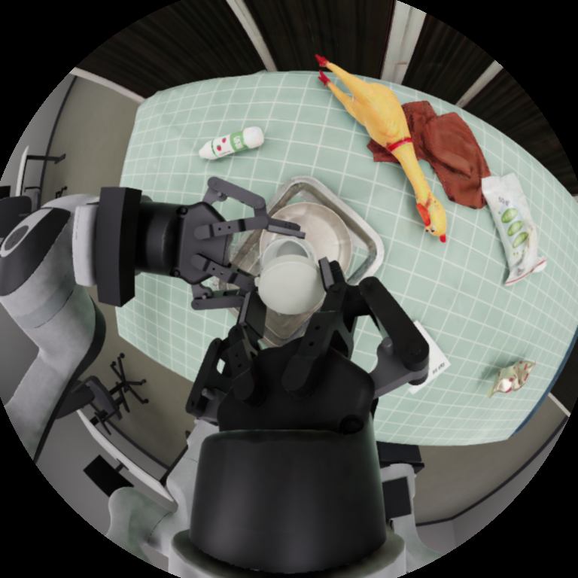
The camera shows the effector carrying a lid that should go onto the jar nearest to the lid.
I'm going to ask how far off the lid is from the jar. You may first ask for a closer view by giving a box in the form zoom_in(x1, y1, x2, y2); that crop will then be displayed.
zoom_in(240, 190, 390, 340)
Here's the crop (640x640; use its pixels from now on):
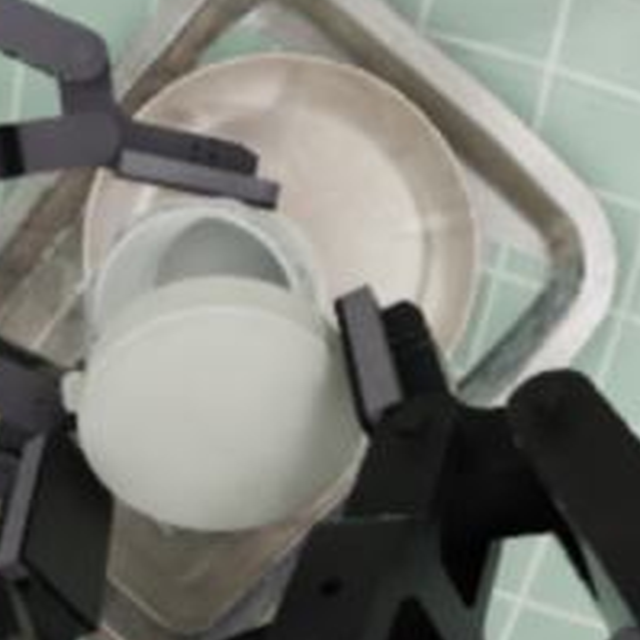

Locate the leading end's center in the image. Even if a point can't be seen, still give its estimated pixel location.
(209, 394)

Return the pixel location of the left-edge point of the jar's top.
(90, 313)

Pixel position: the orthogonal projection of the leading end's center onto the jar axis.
(177, 325)

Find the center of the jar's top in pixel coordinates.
(194, 315)

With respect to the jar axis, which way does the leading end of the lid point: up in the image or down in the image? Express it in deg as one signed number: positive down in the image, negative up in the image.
-24

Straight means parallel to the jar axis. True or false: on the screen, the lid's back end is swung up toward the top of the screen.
False

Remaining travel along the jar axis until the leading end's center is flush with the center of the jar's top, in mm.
13.9 mm

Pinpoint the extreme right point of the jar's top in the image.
(304, 319)

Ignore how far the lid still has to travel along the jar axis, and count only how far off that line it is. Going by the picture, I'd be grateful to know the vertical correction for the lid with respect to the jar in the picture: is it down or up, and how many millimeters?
Up, 13.5 mm
